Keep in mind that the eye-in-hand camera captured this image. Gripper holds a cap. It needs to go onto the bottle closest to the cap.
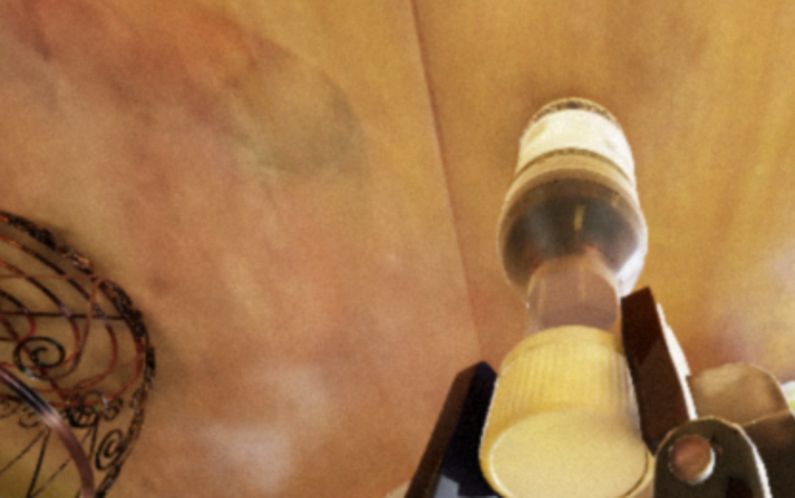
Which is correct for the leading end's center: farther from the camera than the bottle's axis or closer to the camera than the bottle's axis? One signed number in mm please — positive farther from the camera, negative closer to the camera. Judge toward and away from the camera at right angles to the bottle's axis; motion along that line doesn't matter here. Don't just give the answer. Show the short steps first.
Leading end at (573, 386), bottle at (579, 345)
Gap along the axis ≈ 11.7 mm
Pushed straight on, it lands at (573, 352)
Its miss has a component of 6.0 px farther from the camera
Scale that way ≈ 3.14 px/mm
Offset = 6.0 / 3.14 = 1.9 mm
So: 1.9

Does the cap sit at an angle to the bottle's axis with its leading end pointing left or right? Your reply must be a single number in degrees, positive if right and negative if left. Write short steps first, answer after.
Leading end at (573, 386)
20 mm back along its center line: (572, 468)
If it were straight, that would be at (574, 469)
The difference has a component of 1.8 px left
At about 5.65 px/mm, that's 1.8 / 5.65 = 0.3 mm
Its back end leans asin(0.3 / 20) = 1° that way, so its leading end points right
So: 1

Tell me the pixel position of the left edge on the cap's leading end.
(497, 388)

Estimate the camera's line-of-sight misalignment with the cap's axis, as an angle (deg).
45

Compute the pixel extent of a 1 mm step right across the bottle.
4.1

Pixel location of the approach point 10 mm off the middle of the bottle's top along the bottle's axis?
(580, 374)

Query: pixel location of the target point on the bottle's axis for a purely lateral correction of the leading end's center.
(580, 380)
